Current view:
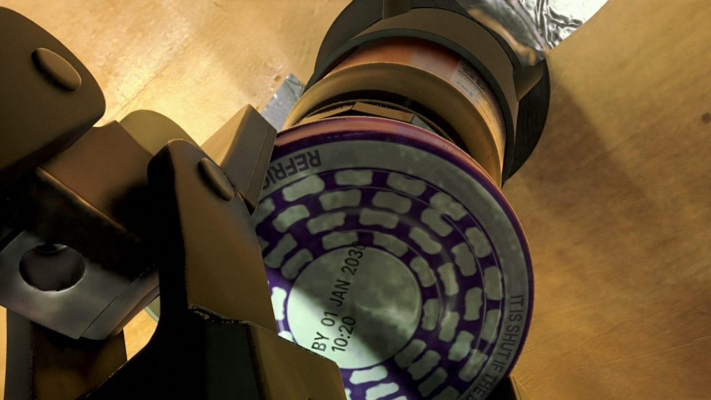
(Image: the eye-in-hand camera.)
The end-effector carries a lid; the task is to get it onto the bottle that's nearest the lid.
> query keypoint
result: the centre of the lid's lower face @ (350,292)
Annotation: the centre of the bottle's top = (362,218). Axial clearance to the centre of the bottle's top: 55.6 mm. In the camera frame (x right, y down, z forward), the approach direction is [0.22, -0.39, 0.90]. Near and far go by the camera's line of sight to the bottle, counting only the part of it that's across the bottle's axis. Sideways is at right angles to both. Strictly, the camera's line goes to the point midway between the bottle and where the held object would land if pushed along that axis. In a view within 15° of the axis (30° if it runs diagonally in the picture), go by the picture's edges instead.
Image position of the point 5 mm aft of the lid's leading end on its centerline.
(353,304)
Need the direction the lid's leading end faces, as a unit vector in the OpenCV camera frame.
[-0.12, -0.31, 0.94]
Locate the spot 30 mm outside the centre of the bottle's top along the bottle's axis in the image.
(334,271)
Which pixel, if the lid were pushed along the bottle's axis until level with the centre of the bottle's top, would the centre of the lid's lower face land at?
(398,184)
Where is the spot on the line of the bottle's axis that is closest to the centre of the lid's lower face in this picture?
(302,333)
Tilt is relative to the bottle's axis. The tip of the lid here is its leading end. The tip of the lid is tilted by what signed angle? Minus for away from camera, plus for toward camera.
-13°
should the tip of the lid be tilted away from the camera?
no
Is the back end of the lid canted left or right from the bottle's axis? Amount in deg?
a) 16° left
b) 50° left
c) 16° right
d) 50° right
c
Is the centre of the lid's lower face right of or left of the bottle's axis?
right
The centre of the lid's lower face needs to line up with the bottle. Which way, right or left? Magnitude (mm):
4.9 mm left
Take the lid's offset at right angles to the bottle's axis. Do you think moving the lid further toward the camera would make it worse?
Yes
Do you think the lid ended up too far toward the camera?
Yes
